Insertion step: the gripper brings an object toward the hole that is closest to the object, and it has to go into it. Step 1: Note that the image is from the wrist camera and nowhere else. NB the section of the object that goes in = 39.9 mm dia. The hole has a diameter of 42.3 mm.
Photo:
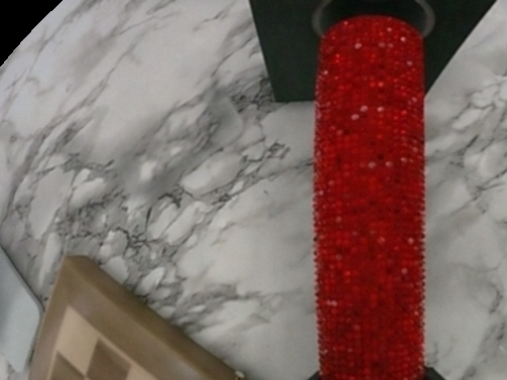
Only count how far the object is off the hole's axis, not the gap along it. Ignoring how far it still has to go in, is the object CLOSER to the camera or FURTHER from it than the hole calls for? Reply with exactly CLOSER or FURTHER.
FURTHER
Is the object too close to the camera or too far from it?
Too far
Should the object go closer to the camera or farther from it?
Closer
